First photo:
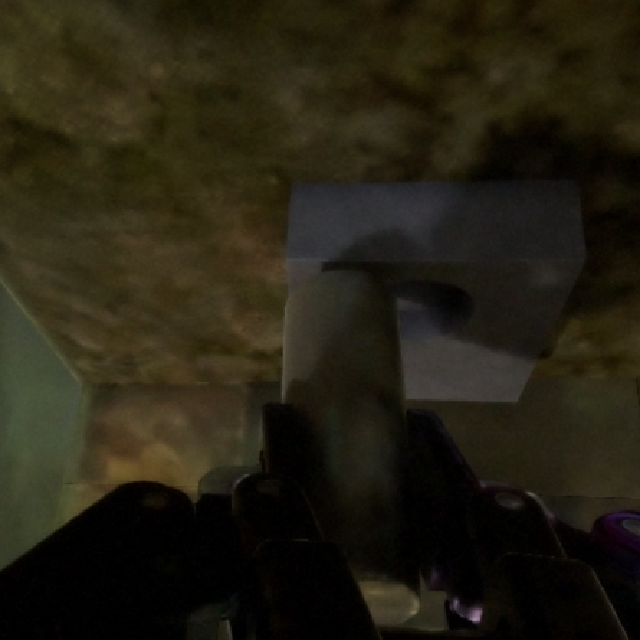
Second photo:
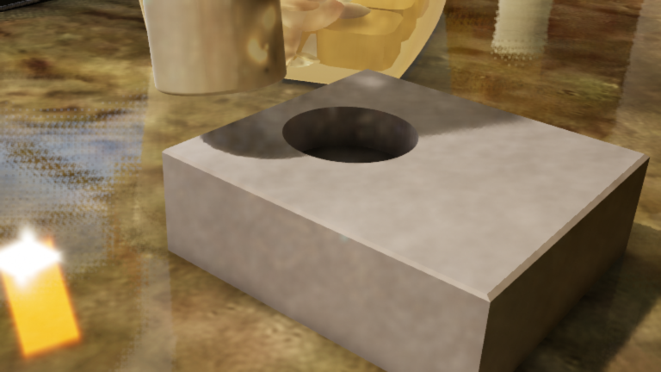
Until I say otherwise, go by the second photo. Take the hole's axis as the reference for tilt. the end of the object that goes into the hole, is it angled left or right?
right

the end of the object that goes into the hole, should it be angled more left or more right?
left

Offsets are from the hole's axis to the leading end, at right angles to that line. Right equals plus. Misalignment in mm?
-28 mm

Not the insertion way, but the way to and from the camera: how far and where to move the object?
2 mm farther from the camera

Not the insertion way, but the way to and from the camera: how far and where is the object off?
2 mm too close to the camera

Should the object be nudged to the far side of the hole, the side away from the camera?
Yes

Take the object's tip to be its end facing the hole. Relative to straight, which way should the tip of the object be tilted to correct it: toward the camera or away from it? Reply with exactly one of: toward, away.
away
